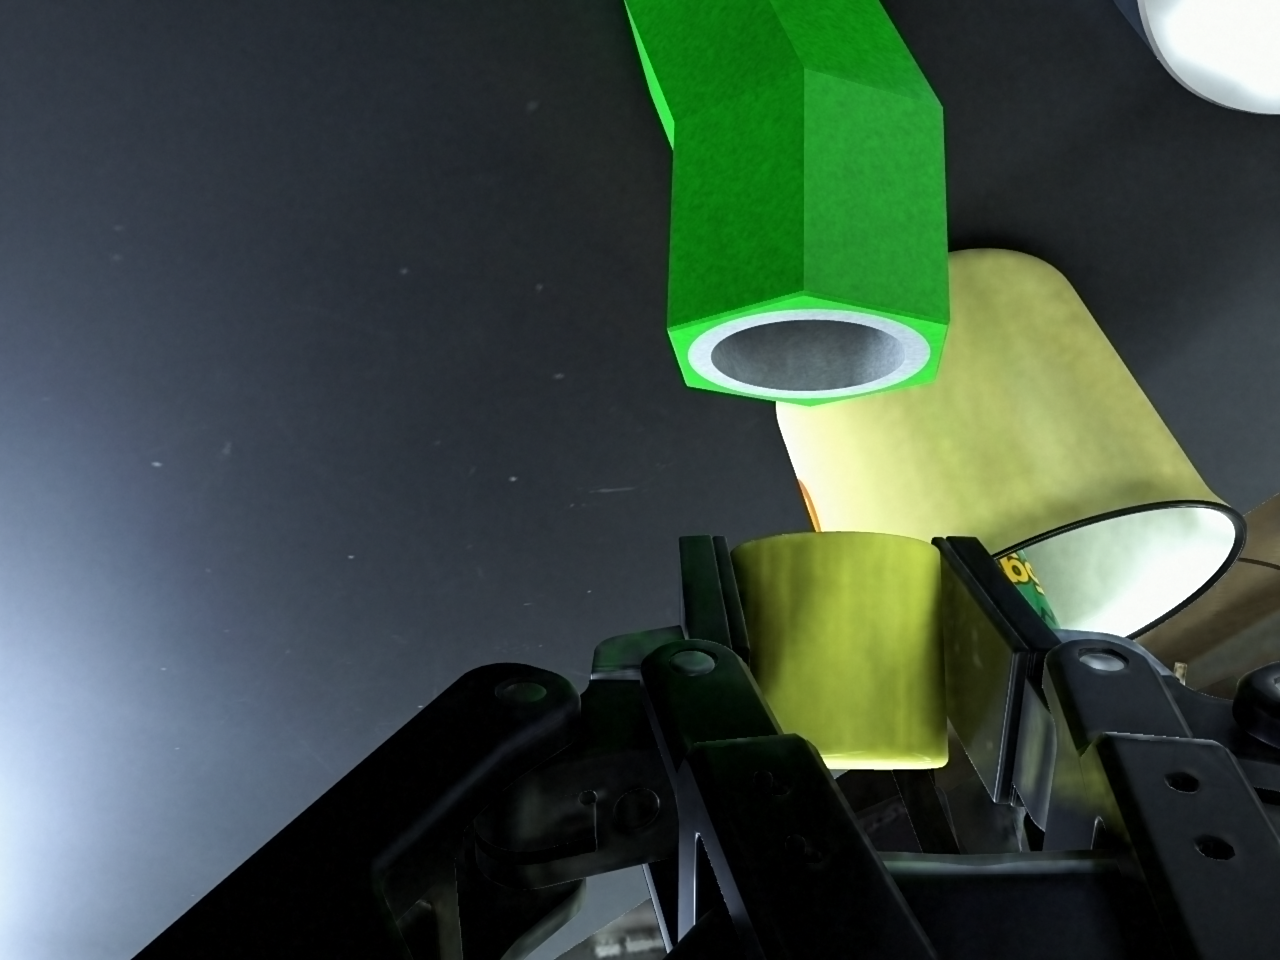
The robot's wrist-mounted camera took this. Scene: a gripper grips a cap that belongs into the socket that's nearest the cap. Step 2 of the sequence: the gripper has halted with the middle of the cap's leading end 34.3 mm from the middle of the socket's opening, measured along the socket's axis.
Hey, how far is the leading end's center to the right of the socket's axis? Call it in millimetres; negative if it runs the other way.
4

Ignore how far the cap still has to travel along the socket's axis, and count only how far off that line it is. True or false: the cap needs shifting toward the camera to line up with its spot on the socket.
False

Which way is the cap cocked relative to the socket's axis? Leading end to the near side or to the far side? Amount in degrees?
far side, 1 deg

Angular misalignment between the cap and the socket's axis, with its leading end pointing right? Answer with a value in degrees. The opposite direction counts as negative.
-1
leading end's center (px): (833, 554)
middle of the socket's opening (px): (807, 358)
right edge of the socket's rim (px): (906, 356)
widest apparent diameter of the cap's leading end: 210 px
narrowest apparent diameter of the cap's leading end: 45 px
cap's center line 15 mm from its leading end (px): (835, 658)
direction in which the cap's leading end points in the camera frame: [0.03, -0.96, 0.28]
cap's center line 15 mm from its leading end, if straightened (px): (833, 658)
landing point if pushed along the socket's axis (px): (831, 336)
